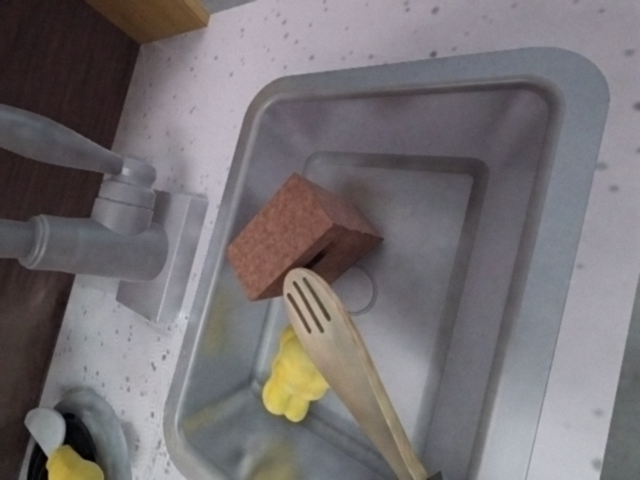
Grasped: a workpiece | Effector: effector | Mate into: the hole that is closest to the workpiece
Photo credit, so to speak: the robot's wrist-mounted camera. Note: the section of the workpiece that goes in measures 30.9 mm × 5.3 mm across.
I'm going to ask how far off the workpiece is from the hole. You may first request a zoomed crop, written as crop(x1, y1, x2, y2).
crop(130, 120, 490, 480)
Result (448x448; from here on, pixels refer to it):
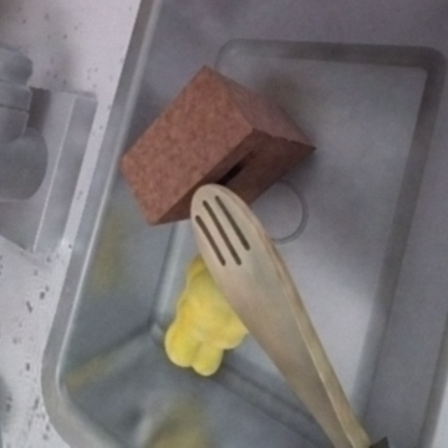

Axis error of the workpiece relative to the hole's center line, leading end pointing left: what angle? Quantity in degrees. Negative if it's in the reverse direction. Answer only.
0

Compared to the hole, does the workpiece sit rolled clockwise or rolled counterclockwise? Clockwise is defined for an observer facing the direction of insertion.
counterclockwise

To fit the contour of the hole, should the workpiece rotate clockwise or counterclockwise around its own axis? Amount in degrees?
15° clockwise

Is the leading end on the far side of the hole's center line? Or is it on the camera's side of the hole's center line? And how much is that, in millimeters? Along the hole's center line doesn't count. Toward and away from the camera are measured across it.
13.7 mm to the camera's side

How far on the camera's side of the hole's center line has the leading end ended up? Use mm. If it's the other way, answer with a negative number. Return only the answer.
+13.7

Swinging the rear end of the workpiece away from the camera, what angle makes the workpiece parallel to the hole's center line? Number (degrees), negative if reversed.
-1

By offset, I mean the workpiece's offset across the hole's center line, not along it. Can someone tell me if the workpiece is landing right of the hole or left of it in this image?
It's landing left of it.
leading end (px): (198, 189)
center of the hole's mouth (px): (227, 178)
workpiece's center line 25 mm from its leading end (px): (232, 244)
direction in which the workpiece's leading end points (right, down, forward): [-0.53, -0.77, 0.36]
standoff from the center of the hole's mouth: 2.1 mm
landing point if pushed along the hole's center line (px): (196, 185)
